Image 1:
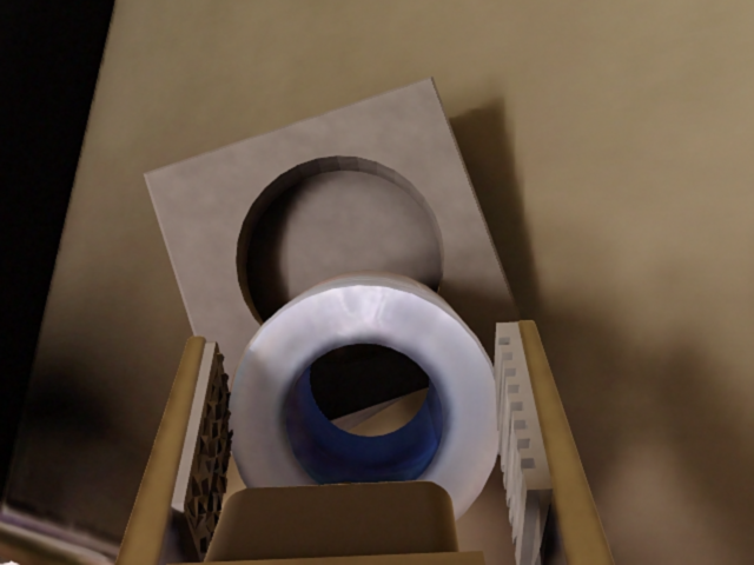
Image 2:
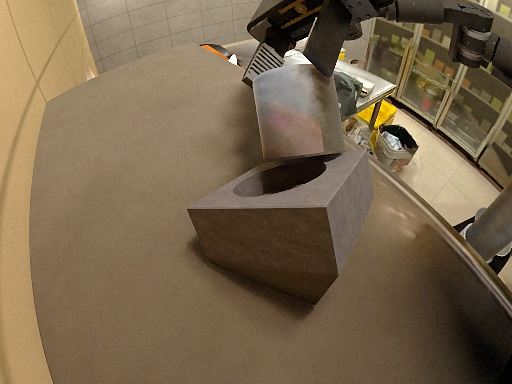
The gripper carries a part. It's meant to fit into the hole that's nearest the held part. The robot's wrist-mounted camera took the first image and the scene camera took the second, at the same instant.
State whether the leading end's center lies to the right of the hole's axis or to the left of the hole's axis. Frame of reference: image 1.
Right

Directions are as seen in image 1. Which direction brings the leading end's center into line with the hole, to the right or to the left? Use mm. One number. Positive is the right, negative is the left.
-8.3

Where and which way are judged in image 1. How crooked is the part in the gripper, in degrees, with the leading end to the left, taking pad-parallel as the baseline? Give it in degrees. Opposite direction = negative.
+1

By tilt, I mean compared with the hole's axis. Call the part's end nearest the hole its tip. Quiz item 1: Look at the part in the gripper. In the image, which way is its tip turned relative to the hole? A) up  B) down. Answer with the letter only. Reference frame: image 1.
A

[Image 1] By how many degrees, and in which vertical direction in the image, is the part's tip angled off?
10° up

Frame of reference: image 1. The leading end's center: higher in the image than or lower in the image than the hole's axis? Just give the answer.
Lower

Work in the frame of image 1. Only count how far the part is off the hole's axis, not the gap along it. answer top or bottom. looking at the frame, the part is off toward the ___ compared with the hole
bottom
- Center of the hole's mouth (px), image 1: (339, 257)
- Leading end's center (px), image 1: (369, 377)
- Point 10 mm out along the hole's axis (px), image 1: (337, 251)
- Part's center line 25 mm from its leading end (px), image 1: (367, 394)
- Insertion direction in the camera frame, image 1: [0.02, 0.12, 0.99]
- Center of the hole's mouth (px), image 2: (279, 176)
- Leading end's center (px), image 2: (304, 152)
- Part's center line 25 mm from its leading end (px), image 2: (298, 115)
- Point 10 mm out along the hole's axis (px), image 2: (274, 160)
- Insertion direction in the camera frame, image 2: [0.29, 0.92, 0.28]
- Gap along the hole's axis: 5.2 mm
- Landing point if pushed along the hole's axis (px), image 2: (305, 159)
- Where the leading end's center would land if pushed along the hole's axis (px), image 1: (370, 377)
